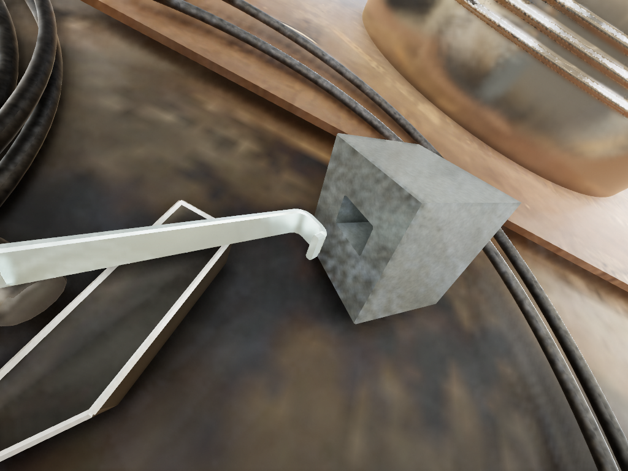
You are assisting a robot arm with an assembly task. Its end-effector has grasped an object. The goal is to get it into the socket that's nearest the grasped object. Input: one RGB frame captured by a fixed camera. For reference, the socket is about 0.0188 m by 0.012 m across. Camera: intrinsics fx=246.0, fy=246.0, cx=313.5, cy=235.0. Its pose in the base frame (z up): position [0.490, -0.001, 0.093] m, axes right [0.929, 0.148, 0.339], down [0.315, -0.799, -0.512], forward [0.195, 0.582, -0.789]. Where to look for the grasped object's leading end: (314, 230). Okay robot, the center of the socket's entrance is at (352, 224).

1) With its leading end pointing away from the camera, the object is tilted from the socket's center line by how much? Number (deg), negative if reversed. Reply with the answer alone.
14.0
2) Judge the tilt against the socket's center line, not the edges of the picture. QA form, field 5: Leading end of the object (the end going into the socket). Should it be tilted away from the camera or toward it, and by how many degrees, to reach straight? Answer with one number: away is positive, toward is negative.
-14.0°
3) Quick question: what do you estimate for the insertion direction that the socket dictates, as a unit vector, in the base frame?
[0.90, 0.43, 0.00]
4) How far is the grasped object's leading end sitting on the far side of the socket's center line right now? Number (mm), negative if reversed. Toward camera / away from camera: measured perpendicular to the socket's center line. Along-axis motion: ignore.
1
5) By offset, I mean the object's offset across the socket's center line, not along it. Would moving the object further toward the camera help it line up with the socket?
Yes
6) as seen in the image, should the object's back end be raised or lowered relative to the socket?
it should be raised.
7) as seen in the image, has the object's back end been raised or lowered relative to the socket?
it's been lowered.
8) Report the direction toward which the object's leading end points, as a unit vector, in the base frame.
[0.78, 0.61, -0.15]
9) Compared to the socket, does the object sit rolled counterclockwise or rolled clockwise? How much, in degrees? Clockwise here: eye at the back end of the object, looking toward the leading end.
clockwise, 0.3°
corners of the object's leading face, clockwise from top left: (307, 209), (331, 231), (322, 253), (300, 230)
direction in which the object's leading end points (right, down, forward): [0.76, -0.16, 0.62]
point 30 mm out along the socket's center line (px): (262, 228)
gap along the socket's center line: 13 mm
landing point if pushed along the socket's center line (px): (350, 228)
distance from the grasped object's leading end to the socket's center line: 2 mm
